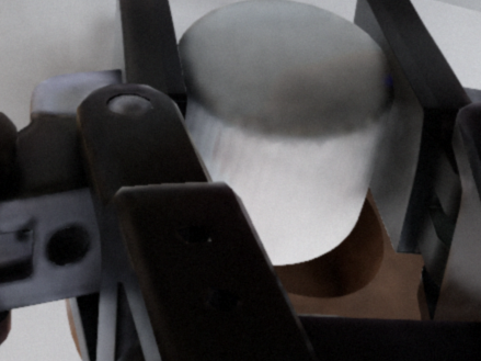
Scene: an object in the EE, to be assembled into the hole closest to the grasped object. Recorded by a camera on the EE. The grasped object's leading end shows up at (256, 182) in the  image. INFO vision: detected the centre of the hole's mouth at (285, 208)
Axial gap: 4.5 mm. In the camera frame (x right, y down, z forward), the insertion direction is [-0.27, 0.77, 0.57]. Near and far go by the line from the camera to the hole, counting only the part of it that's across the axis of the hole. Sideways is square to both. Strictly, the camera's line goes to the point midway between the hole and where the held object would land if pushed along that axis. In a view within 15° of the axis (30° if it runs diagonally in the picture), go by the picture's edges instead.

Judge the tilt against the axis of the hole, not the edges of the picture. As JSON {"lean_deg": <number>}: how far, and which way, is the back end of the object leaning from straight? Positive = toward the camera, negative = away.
{"lean_deg": 7}

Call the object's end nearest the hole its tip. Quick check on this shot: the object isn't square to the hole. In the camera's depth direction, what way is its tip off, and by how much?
Away from the camera, 7°

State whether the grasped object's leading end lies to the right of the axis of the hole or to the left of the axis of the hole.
left

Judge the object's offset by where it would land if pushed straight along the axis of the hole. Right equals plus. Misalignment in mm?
-5.6 mm

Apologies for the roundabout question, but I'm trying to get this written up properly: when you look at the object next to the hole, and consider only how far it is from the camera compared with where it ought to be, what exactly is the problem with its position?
It's too close to the camera

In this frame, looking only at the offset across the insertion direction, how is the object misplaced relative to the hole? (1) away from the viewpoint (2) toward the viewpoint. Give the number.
2

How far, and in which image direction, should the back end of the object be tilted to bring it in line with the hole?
12° to the right

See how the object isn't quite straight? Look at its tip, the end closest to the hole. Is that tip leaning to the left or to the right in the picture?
Right
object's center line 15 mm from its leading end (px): (270, 106)
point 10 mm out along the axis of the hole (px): (311, 162)
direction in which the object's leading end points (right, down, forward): [-0.03, 0.80, 0.60]
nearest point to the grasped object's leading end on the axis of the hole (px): (296, 188)
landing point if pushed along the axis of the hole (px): (245, 202)
